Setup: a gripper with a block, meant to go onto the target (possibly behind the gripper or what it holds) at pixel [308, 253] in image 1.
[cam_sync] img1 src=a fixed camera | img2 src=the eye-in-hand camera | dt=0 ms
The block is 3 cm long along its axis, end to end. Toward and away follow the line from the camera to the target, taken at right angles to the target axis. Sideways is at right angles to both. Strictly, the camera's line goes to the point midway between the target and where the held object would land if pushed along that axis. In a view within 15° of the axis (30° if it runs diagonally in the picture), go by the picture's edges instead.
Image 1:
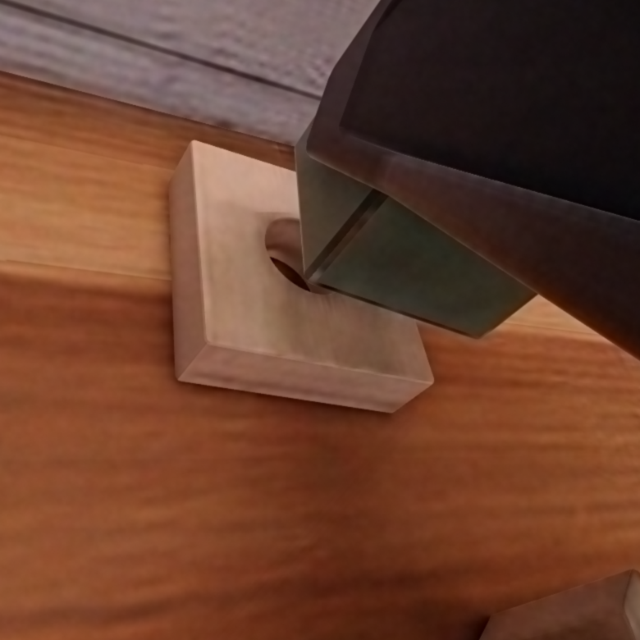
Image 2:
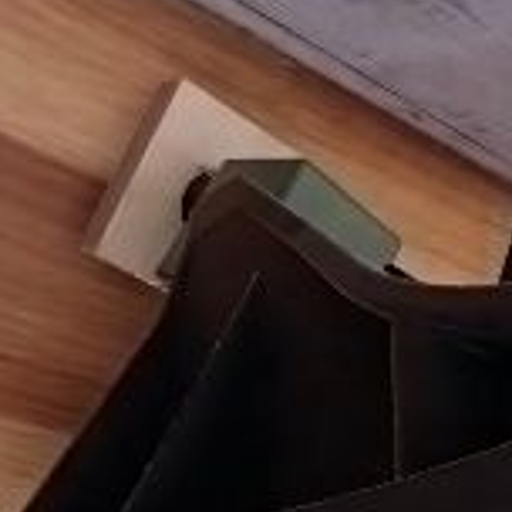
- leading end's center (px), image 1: [379, 240]
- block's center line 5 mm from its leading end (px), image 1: [399, 218]
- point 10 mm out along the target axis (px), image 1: [339, 216]
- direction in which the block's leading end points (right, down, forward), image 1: [-0.43, 0.63, 0.65]
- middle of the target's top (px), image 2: [214, 206]
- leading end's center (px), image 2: [238, 252]
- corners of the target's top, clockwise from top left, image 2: [182, 76], [317, 163], [245, 327], [95, 254]
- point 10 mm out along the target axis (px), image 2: [236, 209]
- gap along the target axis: 15.0 mm
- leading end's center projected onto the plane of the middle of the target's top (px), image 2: [205, 244]
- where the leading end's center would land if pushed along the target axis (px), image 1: [326, 295]

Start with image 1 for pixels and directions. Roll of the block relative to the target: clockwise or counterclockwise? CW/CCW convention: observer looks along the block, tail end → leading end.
clockwise

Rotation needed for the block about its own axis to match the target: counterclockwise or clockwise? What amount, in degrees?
counterclockwise, 7.8°

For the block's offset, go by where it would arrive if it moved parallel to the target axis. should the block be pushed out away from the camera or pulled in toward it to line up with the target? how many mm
pushed out away from the camera, 5.3 mm

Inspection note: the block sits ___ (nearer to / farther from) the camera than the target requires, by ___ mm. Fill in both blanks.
Nearer to, 5.3 mm

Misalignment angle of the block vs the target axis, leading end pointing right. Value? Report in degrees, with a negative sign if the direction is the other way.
0.9
